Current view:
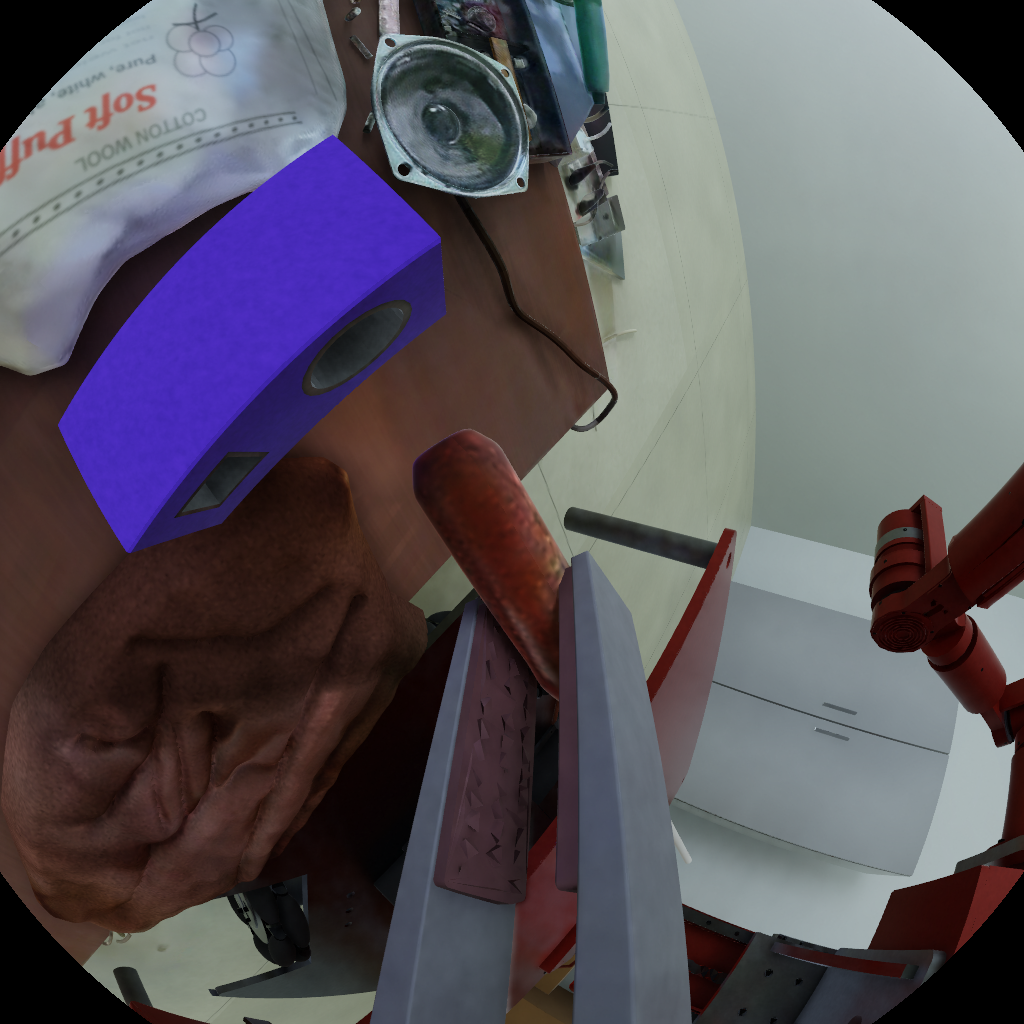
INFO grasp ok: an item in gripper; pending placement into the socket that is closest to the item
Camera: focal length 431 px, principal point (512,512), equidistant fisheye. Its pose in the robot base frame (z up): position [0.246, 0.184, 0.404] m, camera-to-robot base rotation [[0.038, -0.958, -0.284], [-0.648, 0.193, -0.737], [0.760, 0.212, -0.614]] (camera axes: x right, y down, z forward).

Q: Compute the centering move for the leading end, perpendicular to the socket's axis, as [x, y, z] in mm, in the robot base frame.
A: [0.0, 1.3, 1.0]

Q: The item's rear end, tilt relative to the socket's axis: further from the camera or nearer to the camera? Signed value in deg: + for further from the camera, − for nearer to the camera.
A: -1

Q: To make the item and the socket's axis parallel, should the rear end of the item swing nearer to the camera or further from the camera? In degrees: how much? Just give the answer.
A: 1° further

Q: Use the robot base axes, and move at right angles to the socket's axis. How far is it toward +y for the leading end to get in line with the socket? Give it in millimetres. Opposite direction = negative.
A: 1.3

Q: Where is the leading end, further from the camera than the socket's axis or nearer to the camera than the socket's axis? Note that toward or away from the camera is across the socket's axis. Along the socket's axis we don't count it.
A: further

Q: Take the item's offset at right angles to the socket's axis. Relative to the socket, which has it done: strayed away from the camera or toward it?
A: away

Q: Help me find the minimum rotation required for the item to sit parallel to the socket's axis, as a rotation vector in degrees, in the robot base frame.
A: [2, 6, 7]

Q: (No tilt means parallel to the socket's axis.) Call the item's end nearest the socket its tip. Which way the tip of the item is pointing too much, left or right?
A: It points too much to the right.

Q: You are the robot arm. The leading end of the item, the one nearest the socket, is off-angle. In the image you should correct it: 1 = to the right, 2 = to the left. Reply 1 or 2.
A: 2

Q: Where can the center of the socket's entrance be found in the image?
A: (358,349)

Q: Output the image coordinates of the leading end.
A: (439,443)

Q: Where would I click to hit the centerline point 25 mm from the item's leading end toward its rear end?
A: (509,558)

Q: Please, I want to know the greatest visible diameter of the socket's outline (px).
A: 118

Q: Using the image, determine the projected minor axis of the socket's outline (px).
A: 38

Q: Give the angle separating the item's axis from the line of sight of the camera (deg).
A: 86

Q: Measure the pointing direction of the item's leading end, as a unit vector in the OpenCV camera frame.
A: [-0.50, -0.85, -0.16]

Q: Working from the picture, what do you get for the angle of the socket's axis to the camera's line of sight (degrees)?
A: 70

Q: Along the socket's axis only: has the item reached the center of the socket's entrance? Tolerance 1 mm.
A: no

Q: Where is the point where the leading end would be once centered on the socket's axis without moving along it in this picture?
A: (437,444)

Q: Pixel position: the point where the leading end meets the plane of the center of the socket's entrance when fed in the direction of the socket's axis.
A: (361,349)

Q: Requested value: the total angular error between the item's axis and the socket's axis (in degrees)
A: 9
